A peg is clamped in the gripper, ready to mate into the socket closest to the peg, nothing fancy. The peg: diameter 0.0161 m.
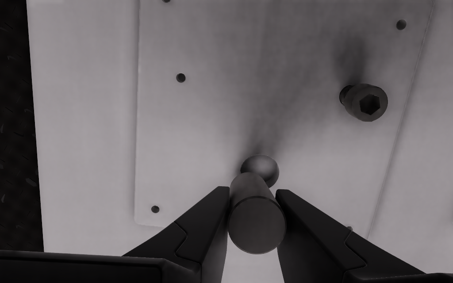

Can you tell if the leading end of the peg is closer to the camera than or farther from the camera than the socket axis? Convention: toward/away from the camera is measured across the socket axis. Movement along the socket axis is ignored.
farther
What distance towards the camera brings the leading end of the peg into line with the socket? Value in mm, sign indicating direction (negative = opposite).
4.6
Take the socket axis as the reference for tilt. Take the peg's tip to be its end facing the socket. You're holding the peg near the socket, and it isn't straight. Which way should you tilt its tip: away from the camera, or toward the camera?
toward
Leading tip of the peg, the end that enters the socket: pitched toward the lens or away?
Away
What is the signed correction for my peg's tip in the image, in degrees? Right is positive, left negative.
2°
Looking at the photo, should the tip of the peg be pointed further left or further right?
It should be pointed further right.
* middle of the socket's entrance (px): (259, 172)
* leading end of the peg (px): (248, 190)
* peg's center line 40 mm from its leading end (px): (254, 216)
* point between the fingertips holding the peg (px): (247, 202)
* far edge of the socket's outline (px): (262, 190)
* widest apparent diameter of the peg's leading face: 38 px
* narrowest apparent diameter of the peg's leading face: 37 px
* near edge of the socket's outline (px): (256, 154)
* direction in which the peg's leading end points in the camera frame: [0.02, -0.03, 1.00]
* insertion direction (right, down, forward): [0.01, -0.29, 0.96]
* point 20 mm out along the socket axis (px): (264, 193)
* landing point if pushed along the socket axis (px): (247, 184)
